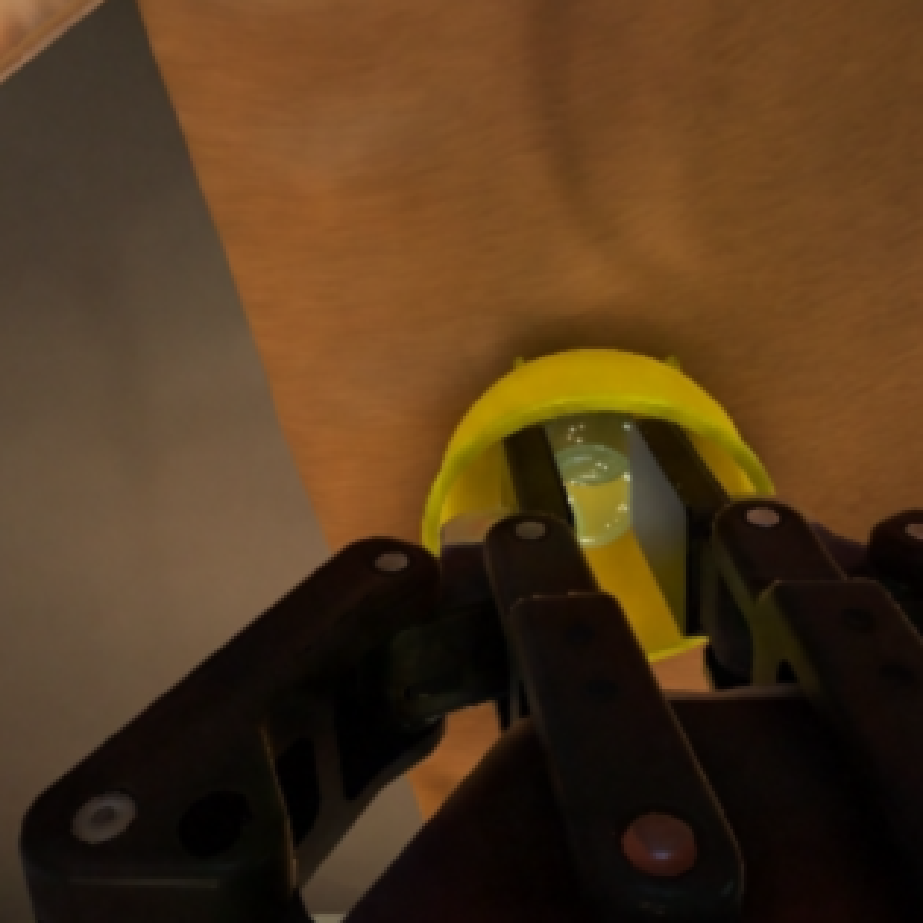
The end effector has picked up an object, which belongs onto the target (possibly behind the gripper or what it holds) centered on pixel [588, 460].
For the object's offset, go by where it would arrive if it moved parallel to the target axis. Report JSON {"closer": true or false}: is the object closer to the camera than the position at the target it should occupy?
{"closer": false}

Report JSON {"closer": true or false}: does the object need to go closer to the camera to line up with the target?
{"closer": true}

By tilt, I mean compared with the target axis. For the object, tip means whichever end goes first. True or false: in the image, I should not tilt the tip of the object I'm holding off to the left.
True

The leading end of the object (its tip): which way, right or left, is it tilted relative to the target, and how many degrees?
Left, 8°

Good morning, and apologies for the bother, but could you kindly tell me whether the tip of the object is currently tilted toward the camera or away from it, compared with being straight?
Away

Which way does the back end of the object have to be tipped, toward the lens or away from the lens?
Away from the lens

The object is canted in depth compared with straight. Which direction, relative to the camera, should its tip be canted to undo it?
Toward the camera

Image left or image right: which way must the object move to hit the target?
Image right

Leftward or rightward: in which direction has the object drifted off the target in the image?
Leftward
